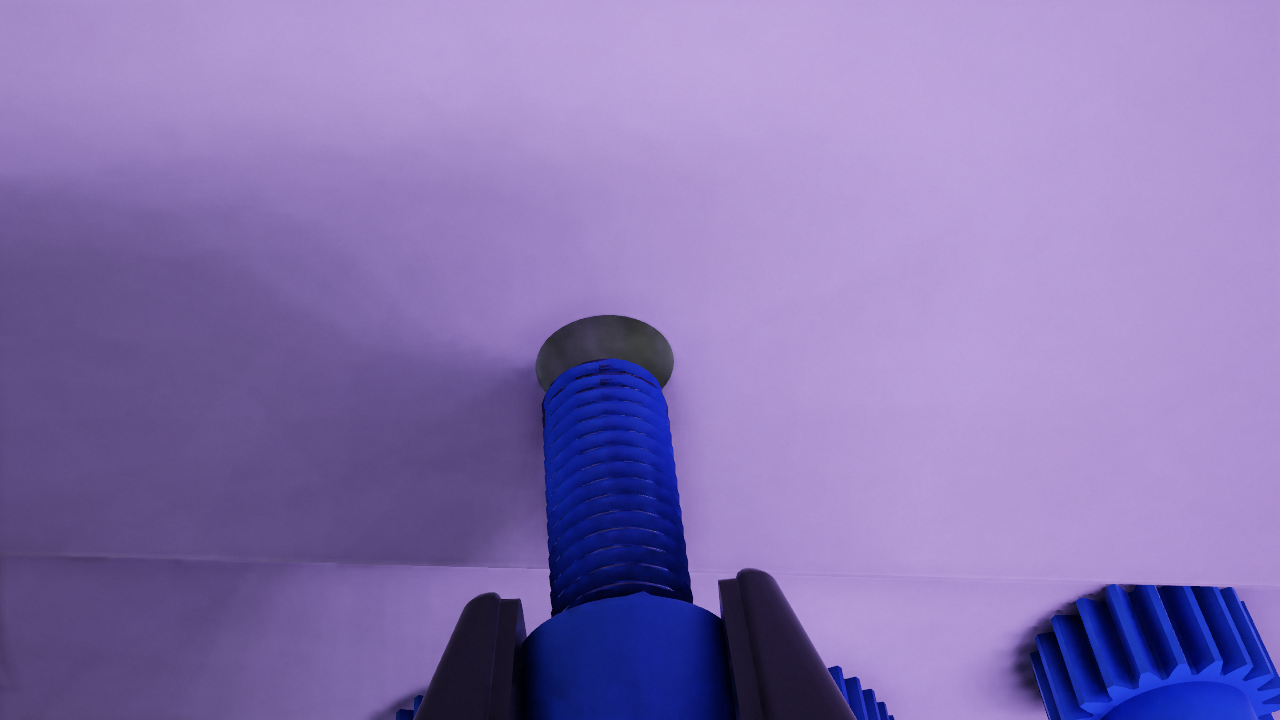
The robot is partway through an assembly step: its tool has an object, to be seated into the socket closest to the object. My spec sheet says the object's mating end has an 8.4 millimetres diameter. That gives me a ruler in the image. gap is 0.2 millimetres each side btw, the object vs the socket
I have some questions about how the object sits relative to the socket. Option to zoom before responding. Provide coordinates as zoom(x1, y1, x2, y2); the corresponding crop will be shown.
zoom(330, 50, 1000, 720)
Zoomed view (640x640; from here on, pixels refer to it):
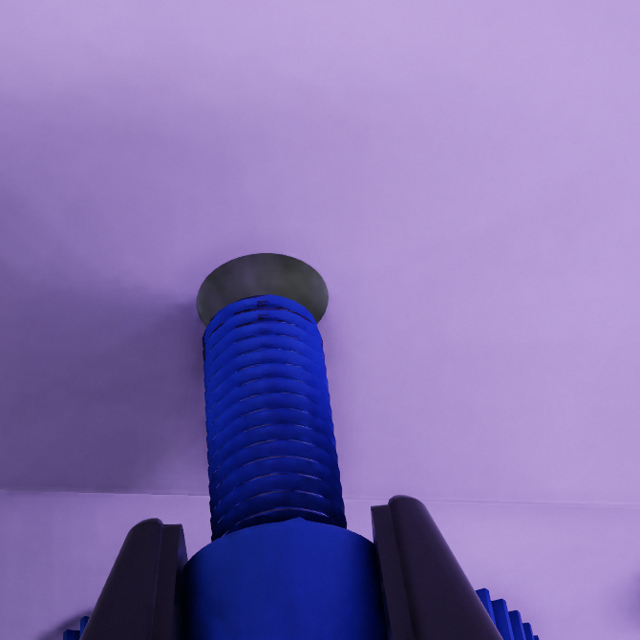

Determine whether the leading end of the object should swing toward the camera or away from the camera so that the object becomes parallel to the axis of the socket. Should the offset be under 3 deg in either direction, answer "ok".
ok

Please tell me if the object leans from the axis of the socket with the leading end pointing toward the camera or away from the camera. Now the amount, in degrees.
away, 0.6 deg

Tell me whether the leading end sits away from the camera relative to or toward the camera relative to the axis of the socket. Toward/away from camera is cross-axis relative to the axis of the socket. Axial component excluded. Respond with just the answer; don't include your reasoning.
away

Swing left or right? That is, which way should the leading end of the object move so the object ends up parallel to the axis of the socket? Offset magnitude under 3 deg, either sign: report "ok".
ok

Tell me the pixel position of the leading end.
(262, 337)

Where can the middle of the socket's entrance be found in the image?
(262, 303)

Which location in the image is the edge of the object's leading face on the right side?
(322, 332)

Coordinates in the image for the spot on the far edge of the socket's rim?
(266, 347)

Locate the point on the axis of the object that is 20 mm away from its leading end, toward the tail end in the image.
(284, 580)

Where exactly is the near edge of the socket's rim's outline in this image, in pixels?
(258, 255)

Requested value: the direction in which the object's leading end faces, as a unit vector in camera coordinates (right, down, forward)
[-0.08, -0.69, 0.72]

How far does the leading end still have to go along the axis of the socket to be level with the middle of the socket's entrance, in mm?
2 mm

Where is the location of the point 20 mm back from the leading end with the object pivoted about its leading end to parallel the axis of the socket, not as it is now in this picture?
(282, 582)

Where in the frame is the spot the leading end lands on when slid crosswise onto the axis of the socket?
(263, 318)

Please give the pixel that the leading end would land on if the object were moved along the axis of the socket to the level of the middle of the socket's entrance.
(260, 322)
